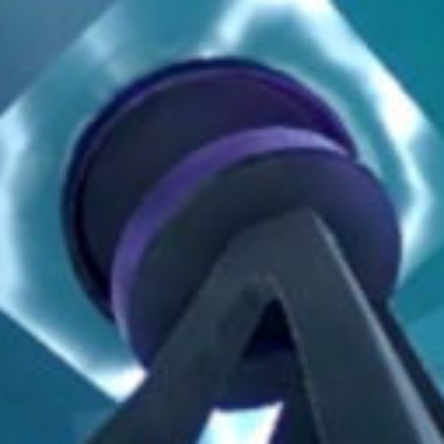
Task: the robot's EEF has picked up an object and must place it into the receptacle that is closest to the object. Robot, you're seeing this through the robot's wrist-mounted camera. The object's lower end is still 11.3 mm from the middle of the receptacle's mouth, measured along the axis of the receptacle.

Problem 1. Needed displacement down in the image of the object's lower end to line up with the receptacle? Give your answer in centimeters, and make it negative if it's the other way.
-0.41

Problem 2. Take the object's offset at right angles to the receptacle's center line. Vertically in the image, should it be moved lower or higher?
Higher

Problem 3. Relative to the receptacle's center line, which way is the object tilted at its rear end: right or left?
right

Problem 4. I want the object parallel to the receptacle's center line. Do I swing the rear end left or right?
left

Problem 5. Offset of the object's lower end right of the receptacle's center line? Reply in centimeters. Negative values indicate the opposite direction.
0.22

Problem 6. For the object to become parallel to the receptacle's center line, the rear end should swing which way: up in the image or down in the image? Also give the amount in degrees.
5 degrees up

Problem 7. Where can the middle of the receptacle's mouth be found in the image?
[221, 219]

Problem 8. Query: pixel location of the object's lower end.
[248, 260]

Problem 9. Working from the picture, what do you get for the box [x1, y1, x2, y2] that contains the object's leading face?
[111, 126, 370, 378]

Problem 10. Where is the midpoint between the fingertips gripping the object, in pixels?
[317, 270]

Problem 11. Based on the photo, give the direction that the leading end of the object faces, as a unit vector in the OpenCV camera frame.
[-0.42, -0.40, 0.82]

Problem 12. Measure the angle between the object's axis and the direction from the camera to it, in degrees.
38

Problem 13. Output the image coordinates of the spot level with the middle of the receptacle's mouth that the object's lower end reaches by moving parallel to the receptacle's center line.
[232, 237]

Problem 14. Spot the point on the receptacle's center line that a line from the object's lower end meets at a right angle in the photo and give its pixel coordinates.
[236, 241]
